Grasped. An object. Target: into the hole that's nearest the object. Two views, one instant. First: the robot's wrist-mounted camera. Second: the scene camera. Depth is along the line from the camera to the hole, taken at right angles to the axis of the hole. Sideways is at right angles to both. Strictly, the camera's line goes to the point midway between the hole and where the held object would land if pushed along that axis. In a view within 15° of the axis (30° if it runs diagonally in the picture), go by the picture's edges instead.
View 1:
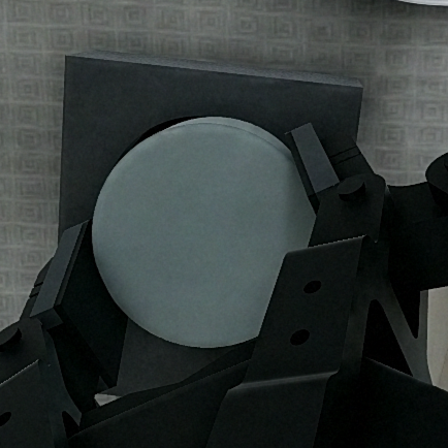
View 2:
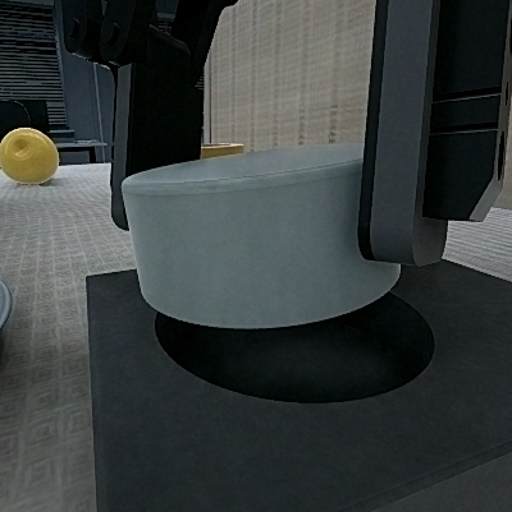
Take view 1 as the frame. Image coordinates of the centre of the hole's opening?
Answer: (201, 213)

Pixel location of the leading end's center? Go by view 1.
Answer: (215, 216)

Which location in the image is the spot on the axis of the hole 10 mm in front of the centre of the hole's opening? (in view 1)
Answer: (194, 225)

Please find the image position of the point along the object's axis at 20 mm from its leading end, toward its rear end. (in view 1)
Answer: (206, 235)

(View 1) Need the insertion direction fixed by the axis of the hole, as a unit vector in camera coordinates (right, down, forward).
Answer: [0.05, -0.19, 0.98]

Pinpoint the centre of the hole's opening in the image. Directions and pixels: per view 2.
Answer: (285, 312)

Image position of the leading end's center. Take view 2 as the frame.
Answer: (263, 265)

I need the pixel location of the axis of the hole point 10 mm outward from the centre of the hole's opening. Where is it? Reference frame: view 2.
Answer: (286, 267)

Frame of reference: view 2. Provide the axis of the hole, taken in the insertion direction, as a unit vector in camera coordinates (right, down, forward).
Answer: [0.03, 0.97, 0.25]

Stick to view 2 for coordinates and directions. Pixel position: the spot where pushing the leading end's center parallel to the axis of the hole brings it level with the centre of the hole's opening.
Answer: (263, 304)

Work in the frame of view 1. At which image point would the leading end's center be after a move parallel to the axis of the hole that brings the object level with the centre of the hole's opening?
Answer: (220, 206)

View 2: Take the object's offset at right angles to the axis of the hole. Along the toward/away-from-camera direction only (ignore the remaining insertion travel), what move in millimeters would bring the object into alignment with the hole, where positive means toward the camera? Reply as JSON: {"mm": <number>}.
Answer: {"mm": 3.2}

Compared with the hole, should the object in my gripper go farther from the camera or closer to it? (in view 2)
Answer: It should go closer to the camera.

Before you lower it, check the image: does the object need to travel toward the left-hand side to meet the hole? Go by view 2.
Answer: No

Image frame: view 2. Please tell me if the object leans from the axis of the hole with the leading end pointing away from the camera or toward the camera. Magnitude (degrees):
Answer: away, 1.0 degrees

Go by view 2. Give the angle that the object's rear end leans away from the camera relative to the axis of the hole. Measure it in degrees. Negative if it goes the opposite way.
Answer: -1.0

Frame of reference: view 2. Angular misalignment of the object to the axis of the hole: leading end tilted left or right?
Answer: right

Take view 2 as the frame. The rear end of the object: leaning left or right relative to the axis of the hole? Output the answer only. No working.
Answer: left

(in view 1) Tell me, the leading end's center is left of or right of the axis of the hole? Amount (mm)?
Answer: right, 3.7 mm
